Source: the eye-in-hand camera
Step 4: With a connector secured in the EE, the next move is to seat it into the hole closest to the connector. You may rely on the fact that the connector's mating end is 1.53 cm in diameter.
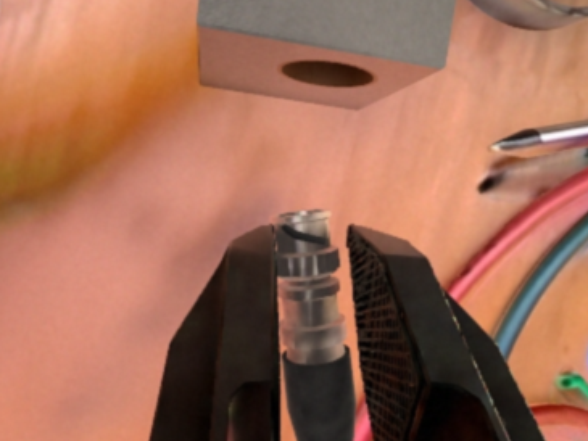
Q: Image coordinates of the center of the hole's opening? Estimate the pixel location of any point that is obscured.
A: [326, 75]

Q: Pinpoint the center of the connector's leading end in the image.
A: [299, 213]

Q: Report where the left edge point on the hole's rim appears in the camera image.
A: [281, 70]

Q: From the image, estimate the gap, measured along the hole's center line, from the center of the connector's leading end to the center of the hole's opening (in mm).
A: 30.3 mm

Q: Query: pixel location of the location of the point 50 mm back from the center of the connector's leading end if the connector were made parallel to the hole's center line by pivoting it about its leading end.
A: [270, 435]

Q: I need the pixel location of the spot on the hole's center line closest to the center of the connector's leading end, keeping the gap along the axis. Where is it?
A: [308, 213]

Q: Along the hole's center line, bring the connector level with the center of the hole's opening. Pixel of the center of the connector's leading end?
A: [319, 66]

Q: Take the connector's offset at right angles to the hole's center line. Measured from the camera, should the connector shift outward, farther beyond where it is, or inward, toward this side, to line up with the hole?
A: Outward

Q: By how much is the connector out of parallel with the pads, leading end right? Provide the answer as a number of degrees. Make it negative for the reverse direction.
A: -8

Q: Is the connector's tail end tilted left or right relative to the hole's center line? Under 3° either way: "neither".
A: right

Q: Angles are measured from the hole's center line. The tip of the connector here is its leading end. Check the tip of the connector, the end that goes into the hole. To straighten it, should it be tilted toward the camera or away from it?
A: Away from it

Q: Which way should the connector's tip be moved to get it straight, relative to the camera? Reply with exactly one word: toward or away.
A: away
